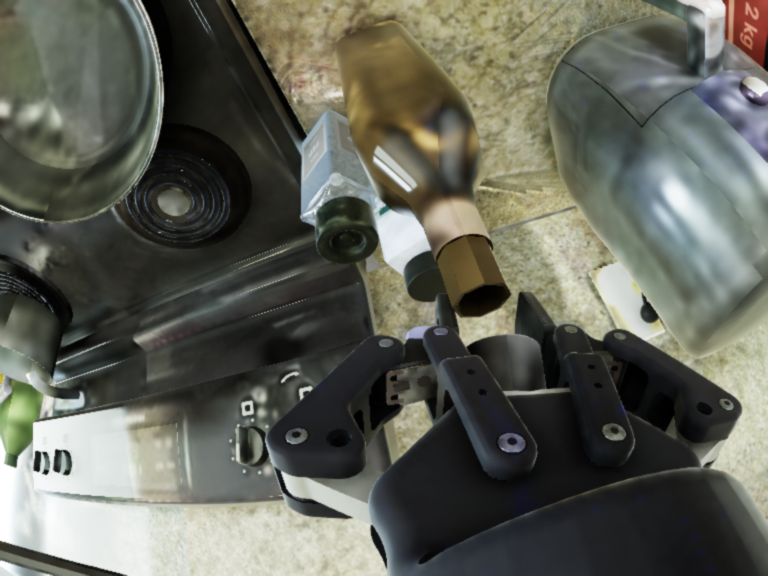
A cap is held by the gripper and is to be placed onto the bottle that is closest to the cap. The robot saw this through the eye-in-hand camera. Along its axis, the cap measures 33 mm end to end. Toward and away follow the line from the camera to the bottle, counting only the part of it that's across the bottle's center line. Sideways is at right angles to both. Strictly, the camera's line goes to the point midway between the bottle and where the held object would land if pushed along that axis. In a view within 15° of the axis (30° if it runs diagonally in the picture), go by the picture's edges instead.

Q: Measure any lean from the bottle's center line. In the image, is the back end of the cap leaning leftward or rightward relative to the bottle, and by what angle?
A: Leftward, 12°

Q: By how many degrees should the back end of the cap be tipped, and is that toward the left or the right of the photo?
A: 12°, toward the right.

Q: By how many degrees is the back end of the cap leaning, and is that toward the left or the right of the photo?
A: 12°, toward the left.
